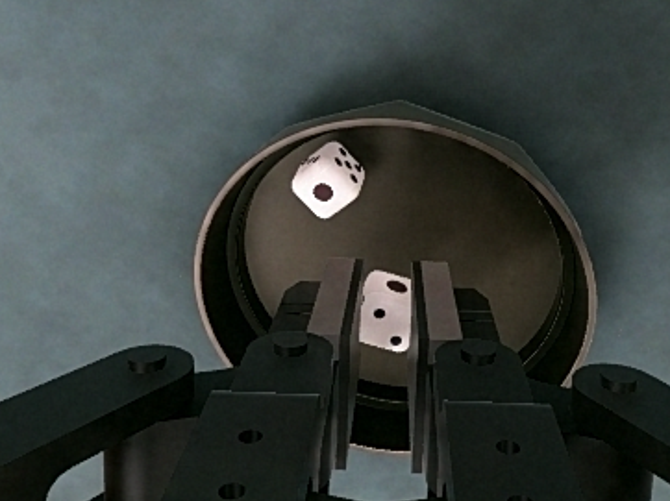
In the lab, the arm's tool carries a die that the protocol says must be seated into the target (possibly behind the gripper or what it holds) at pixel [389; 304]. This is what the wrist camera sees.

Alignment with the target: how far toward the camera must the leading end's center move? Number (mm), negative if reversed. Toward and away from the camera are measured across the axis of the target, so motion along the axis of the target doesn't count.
-5.8

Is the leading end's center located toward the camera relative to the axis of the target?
Yes

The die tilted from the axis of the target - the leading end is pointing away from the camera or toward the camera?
Away

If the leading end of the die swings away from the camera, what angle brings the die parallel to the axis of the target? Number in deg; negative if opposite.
-5.1

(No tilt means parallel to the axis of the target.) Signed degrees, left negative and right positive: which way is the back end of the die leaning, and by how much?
+6.4°

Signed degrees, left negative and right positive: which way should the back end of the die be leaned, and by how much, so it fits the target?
-6.4°

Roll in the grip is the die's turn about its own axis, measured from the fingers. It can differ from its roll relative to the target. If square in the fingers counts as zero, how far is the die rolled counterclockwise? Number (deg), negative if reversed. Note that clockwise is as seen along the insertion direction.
-15.3

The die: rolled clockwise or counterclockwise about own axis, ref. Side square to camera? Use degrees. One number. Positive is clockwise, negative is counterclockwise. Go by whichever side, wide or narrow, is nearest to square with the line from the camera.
16.3
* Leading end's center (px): [388, 294]
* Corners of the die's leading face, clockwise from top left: [370, 264], [423, 279], [406, 324], [354, 310]
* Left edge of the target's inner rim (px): [200, 258]
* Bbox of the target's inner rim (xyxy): [200, 125, 588, 452]
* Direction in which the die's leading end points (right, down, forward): [0.00, -0.35, 0.94]
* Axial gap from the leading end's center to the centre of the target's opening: 5.0 mm
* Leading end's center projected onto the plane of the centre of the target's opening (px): [391, 280]
